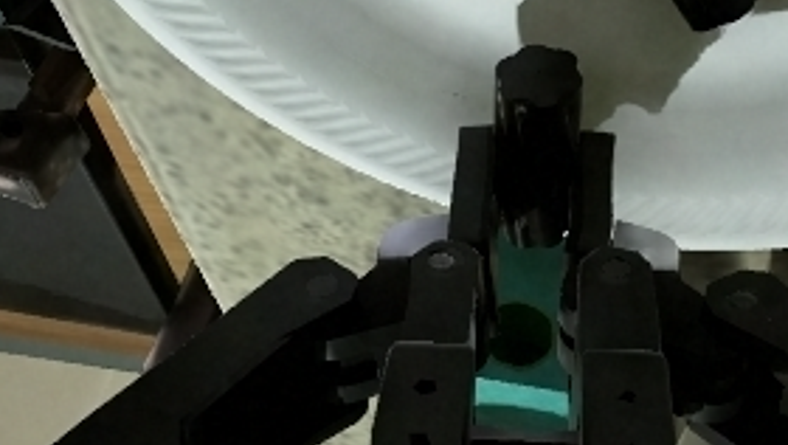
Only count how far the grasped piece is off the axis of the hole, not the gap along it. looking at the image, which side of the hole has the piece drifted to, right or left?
right
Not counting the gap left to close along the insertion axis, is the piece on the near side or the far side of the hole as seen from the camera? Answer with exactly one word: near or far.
far
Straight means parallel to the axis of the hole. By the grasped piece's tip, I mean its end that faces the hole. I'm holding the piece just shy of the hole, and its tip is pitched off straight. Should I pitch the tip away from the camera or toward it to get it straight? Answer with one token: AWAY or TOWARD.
AWAY
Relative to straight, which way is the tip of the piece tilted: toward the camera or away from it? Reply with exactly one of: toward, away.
toward
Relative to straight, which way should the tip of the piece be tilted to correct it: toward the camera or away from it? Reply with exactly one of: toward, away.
away
